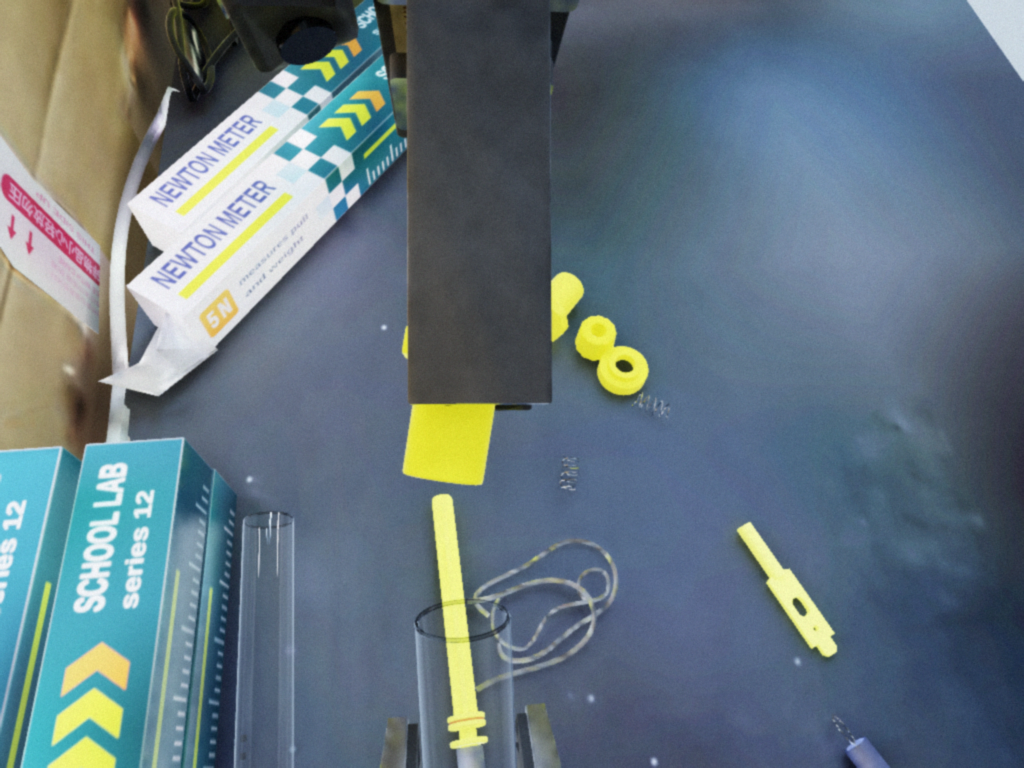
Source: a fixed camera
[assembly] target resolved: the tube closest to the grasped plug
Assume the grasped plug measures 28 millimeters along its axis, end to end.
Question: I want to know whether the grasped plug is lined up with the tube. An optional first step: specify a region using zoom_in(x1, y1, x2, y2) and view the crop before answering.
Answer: zoom_in(370, 380, 680, 690)
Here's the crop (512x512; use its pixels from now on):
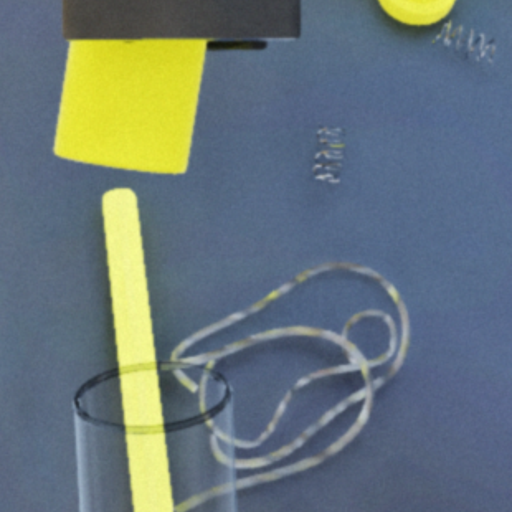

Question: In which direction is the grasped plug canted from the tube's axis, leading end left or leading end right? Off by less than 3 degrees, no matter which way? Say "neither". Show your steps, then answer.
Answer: Leading end at (119, 163)
10 mm back along its center line: (132, 80)
If it were straight, that would be at (115, 81)
The difference has a component of 17.2 px right
At about 8.4 px/mm, that's 17.2 / 8.4 = 2.0 mm
Its tail end leans asin(2.0 / 10) = 12° that way, so its leading end points left
So: left

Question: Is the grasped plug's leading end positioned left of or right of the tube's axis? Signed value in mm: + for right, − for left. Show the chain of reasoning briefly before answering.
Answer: Leading end at (119, 163), tube at (152, 392)
Gap along the axis ≈ 26.9 mm
Pushed straight in, it lands at (131, 381)
Its miss has a component of 21.0 px left
Scale that way ≈ 8.37 px/mm
Offset = 21.0 / 8.37 = 2.5 mm
So: -2.5

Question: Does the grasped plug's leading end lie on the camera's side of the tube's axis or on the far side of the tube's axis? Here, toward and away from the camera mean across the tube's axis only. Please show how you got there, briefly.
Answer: Leading end at (119, 163), tube at (152, 392)
Gap along the axis ≈ 26.9 mm
Pushed straight in, it lands at (131, 381)
Its miss has a component of 13.0 px away from the camera
Scale that way ≈ 3.41 px/mm
Offset = 13.0 / 3.41 = 3.8 mm
So: far side

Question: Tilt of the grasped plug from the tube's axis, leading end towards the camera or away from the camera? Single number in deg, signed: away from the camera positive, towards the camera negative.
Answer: -9

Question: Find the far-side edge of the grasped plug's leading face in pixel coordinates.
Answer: (118, 159)

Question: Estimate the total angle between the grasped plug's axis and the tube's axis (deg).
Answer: 15 degrees
